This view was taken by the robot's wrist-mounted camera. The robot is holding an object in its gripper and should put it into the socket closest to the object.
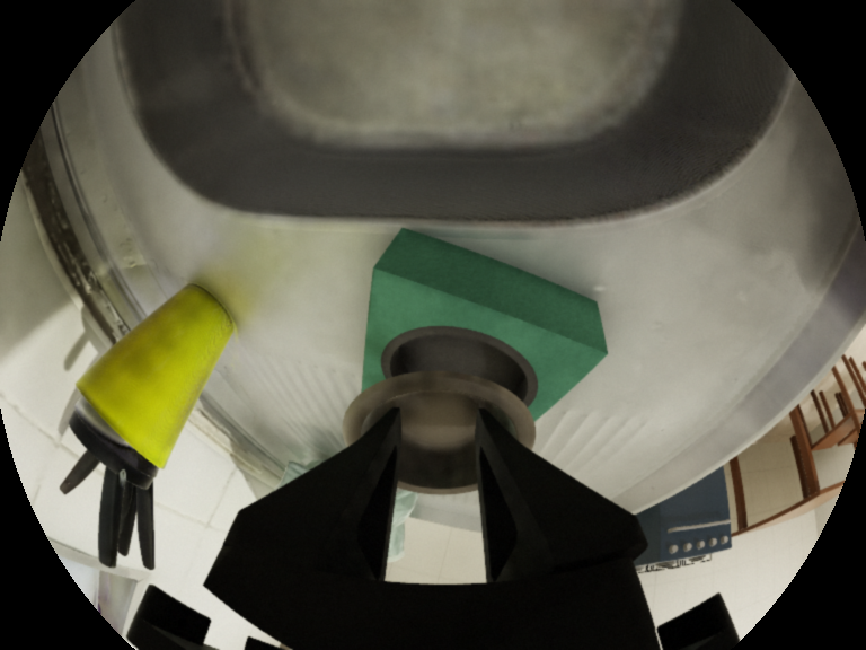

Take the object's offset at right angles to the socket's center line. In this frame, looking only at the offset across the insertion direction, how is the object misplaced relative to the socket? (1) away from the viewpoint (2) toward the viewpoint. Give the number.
1
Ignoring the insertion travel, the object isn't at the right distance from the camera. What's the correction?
Bring it closer to the camera.
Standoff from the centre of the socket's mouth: 10 mm
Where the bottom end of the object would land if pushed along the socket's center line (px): (445, 394)
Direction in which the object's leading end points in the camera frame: [0.05, -0.48, 0.88]
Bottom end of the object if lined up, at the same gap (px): (451, 405)
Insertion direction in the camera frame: [0.24, -0.69, 0.68]
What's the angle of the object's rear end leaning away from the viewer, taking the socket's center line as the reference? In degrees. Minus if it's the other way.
-17.6
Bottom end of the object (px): (439, 414)
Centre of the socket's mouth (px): (457, 384)
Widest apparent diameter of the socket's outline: 140 px
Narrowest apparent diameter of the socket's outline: 80 px
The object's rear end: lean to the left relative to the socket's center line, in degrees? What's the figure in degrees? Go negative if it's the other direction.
-9.3
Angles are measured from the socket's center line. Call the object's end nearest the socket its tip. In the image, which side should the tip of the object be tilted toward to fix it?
Right
